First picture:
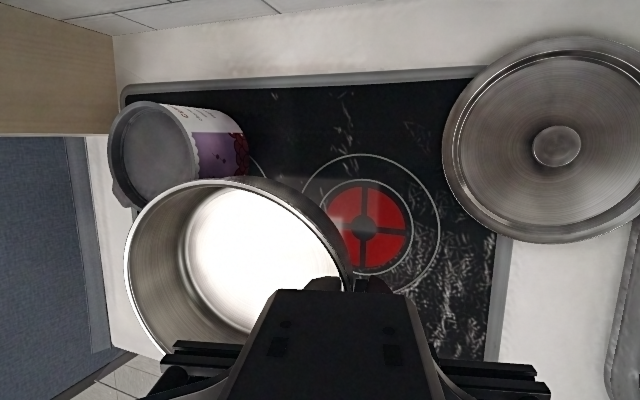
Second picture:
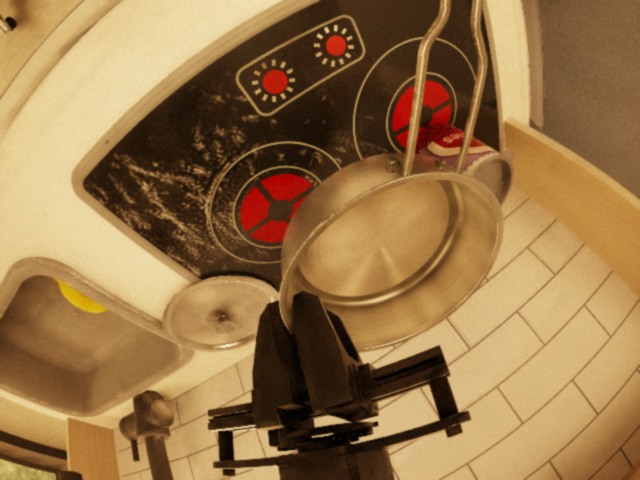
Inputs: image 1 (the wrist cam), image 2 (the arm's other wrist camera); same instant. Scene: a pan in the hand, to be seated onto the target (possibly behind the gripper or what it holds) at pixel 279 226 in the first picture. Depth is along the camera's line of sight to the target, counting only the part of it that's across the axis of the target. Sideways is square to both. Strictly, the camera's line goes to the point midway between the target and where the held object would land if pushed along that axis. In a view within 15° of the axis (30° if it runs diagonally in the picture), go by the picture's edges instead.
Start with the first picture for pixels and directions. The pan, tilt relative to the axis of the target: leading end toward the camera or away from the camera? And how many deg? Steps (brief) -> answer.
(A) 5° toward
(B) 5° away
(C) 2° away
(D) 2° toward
Leading end at (260, 266)
30 mm back along its center line: (229, 302)
If it were straight, that would be at (220, 294)
The difference has a component of 2.6 px toward the camera
At about 1.96 px/mm, that's 2.6 / 1.96 = 1.3 mm
Its tail end leans asin(1.3 / 30) = 2° that way, so its leading end points away from the camera
So: C
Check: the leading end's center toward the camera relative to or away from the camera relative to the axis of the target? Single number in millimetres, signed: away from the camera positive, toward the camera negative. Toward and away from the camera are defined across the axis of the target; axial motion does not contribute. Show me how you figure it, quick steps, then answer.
The first picture: leading end at (260, 266), target at (279, 226)
The second picture: leading end at (377, 239), target at (354, 152)
Let g be the gap along the axis, d the offset away from the first picture's camera, and s the offset downward in the first picture
s ≈ 13.4 mm
In the first picture it looks 16.7 mm out along the axis: 0.52 g + 0.85 d - 0.05 s = 16.7
In the second picture it looks 33.9 mm out along the axis: 0.61 g - 0.2 d - 0.76 s = 33.9
Solving: g = 65.8 mm, d = -19.8 mm
So: -19.8
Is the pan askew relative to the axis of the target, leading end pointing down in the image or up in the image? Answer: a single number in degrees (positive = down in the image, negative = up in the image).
-9
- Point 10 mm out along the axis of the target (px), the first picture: (272, 230)
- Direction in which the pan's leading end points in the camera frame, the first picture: [0.23, -0.29, 0.93]
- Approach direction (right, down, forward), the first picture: [0.35, -0.18, 0.92]
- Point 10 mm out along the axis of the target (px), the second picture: (361, 159)
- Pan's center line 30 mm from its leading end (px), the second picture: (405, 286)
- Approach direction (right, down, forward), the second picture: [-0.38, -0.61, 0.69]
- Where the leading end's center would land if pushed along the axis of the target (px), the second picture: (322, 173)
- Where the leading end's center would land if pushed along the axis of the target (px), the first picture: (312, 229)
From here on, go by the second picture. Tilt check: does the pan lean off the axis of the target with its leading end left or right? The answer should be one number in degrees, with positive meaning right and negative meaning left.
5
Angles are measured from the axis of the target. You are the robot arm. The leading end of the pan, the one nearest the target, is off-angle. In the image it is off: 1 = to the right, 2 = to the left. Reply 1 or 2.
1
